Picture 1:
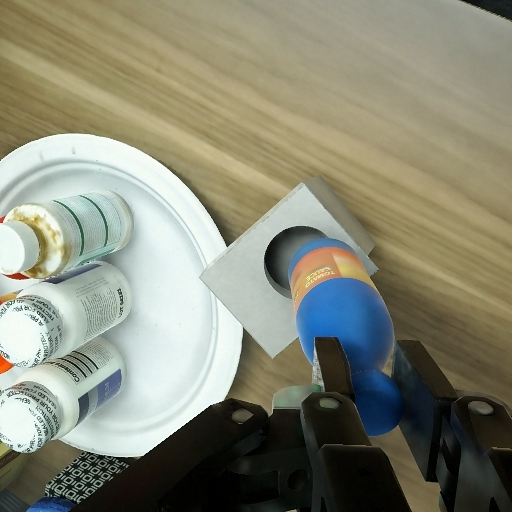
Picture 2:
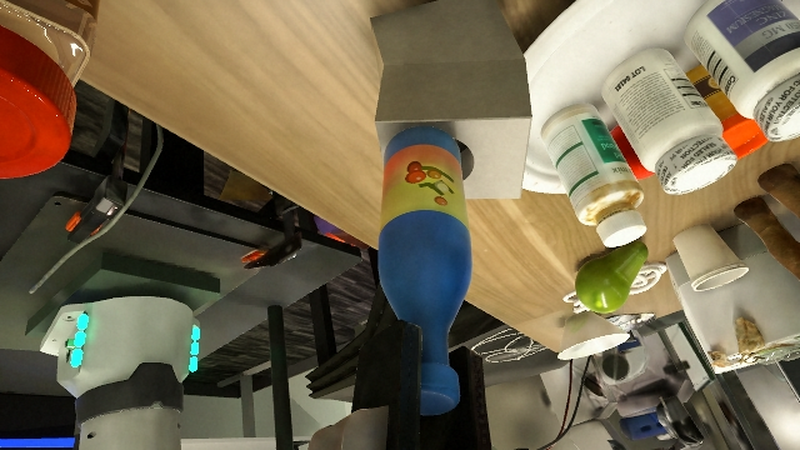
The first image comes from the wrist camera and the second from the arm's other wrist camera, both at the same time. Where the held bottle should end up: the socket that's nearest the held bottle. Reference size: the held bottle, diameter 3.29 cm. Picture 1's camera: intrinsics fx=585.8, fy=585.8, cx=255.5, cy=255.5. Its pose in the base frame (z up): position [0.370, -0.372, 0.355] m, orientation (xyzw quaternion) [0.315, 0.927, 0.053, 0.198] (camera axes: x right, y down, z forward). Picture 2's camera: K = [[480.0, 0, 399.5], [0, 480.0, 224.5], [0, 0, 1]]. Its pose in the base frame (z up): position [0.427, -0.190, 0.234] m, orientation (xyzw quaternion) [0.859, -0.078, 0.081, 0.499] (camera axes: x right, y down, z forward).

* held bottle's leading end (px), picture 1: (325, 272)
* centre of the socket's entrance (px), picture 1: (301, 263)
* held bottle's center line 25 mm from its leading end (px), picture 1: (332, 293)
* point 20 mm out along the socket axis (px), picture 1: (303, 271)
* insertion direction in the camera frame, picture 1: [0.04, -0.14, 0.99]
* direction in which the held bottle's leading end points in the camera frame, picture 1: [-0.01, -0.31, 0.95]
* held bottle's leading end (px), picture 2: (422, 156)
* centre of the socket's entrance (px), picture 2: (436, 163)
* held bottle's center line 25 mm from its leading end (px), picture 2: (423, 195)
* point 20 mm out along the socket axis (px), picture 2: (434, 197)
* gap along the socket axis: 5 mm
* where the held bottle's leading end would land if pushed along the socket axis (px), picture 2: (422, 148)
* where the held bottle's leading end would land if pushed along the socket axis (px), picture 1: (324, 270)
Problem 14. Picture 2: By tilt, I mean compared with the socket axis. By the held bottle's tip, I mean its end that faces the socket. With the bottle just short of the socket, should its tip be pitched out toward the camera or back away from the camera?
Out toward the camera
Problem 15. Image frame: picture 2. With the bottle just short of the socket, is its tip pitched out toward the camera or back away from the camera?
Back away from the camera
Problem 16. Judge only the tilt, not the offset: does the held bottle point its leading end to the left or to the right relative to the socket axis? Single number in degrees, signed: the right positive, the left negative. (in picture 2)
-4
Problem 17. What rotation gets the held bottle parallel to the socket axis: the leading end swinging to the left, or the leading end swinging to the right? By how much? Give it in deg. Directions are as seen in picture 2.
4° right
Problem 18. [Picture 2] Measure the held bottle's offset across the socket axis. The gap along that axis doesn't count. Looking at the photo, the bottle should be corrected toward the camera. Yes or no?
No
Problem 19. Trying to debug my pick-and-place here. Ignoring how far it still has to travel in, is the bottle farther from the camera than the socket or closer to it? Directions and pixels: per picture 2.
Closer
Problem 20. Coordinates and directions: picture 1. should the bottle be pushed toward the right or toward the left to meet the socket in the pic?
toward the left
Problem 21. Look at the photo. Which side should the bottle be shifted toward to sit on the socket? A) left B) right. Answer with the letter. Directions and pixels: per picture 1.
A
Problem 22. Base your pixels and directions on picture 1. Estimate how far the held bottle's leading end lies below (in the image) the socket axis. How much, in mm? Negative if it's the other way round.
+3
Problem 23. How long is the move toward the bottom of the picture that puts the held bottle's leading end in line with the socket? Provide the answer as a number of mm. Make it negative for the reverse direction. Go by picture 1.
-3
